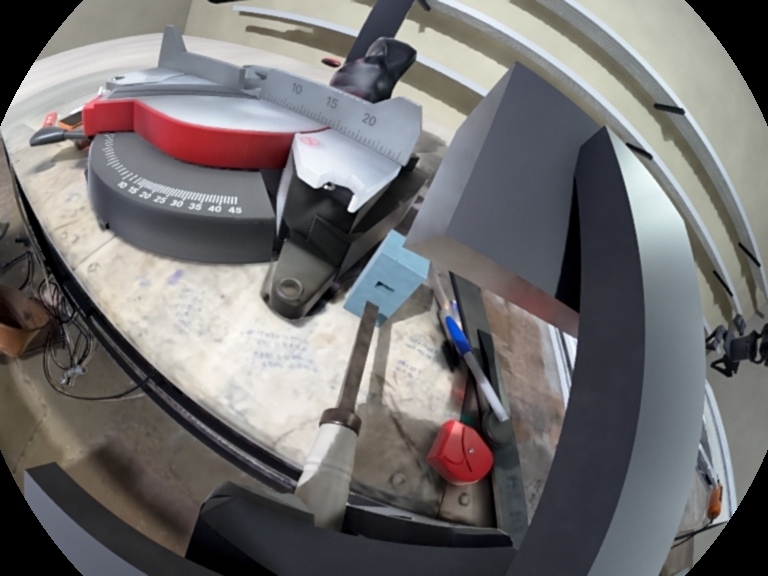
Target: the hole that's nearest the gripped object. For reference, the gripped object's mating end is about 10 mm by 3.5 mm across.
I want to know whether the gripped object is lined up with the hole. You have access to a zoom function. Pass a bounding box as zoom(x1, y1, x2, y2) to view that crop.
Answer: zoom(320, 230, 420, 330)
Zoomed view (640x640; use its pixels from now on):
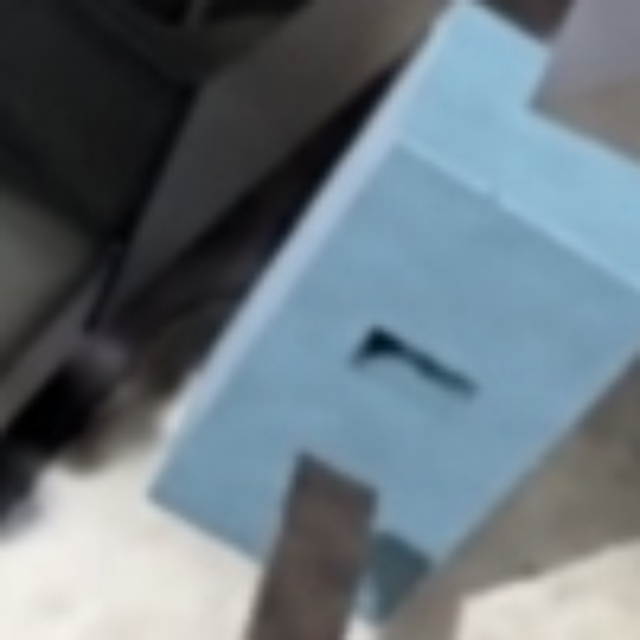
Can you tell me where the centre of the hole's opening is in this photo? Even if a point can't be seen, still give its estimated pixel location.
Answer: (412, 375)
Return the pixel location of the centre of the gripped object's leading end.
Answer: (339, 472)
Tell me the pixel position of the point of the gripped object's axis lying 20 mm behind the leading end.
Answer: (305, 596)
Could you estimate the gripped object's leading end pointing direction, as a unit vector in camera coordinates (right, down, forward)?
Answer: [0.15, -0.60, 0.79]
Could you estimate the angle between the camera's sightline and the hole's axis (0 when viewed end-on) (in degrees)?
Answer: 44°
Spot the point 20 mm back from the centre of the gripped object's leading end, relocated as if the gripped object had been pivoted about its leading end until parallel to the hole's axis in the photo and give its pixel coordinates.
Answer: (288, 604)
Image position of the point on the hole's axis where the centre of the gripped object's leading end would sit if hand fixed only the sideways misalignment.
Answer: (373, 481)
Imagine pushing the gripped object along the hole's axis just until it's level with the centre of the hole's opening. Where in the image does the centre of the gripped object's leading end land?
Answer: (380, 366)
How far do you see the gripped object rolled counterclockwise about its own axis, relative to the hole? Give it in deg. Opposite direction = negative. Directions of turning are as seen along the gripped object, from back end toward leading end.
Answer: 1
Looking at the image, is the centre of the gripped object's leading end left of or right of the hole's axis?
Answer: Left
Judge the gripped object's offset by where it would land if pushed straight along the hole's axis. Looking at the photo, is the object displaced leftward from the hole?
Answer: Yes
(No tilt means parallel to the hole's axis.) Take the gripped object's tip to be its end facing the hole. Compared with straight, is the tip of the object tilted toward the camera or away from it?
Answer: The tip is tilted 6° away from the camera.
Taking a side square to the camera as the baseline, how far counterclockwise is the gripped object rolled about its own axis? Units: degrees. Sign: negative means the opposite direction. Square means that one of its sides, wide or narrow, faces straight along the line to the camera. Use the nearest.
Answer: -16
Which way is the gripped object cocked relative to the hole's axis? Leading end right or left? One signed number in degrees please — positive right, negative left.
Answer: -4
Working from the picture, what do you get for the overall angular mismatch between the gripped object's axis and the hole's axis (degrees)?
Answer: 7°
